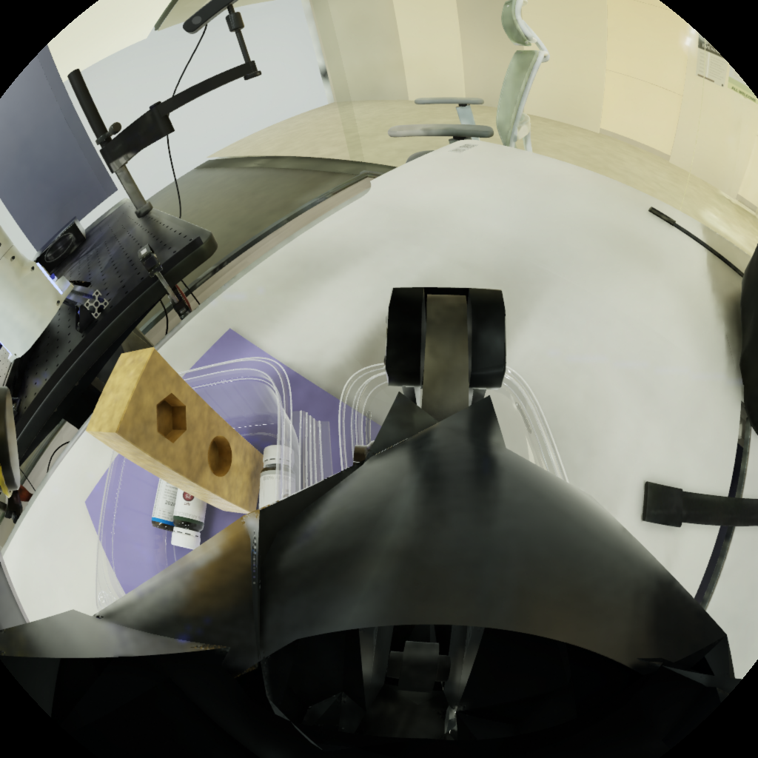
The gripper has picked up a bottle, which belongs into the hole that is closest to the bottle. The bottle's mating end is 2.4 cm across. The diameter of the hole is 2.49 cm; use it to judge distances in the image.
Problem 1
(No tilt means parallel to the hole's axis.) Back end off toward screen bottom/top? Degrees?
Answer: Toward screen bottom, 4°
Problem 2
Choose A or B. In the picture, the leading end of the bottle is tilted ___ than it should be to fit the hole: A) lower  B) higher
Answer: B
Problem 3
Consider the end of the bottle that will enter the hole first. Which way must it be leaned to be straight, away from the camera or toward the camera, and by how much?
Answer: Away from the camera, 8°
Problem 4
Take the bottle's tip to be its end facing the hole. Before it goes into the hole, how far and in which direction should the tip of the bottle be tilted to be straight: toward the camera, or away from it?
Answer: 8° away from the camera
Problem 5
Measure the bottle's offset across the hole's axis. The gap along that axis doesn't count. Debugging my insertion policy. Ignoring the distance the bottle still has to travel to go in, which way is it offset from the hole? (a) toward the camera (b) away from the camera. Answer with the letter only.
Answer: b
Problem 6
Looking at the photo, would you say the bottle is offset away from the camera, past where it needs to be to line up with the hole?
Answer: Yes
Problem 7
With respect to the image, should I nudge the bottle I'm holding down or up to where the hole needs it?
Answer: up
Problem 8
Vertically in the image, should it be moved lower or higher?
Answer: Higher
